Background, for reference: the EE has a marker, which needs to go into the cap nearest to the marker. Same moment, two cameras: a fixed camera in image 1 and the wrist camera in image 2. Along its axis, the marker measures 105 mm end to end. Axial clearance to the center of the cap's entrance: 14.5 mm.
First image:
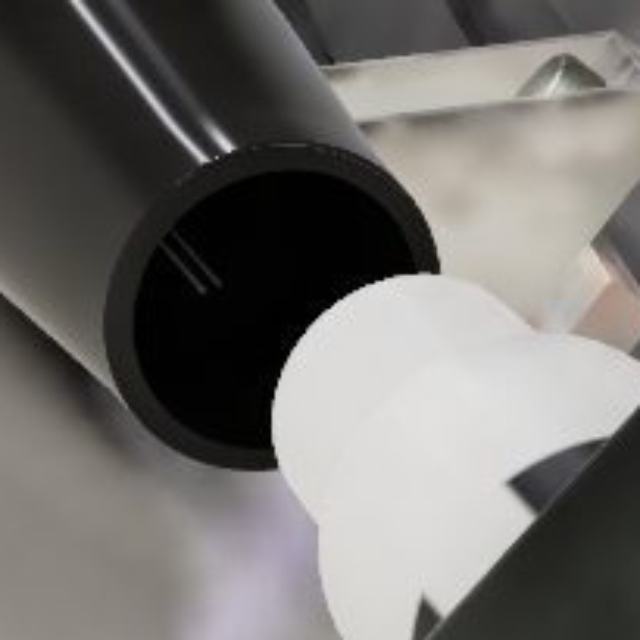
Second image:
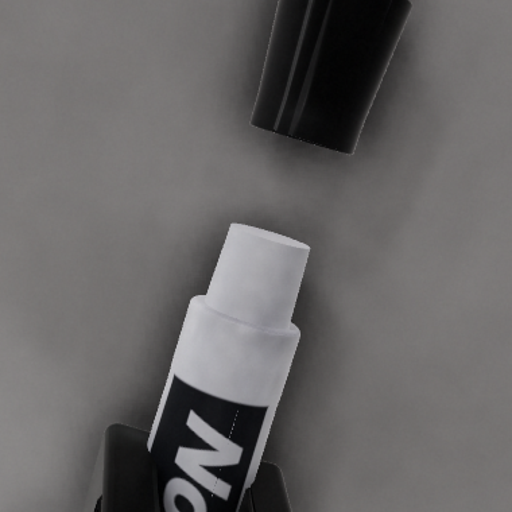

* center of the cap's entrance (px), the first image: [276, 311]
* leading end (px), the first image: [406, 406]
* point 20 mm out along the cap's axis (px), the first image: [433, 490]
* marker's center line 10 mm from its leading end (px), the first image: [491, 499]
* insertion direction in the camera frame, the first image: [-0.44, -0.47, 0.76]
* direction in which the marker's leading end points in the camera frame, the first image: [-0.45, -0.47, 0.76]
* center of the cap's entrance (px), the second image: [300, 140]
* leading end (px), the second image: [270, 235]
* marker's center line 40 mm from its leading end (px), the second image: [192, 486]
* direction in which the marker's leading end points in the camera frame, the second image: [0.28, -0.95, -0.13]
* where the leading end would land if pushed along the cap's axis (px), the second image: [300, 140]
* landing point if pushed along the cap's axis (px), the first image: [294, 279]
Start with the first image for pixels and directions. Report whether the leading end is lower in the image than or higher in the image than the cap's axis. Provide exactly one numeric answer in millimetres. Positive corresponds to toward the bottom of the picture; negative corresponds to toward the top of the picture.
-1.3
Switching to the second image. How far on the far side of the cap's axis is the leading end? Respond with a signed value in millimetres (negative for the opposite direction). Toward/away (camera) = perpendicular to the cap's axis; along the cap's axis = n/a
-1.6
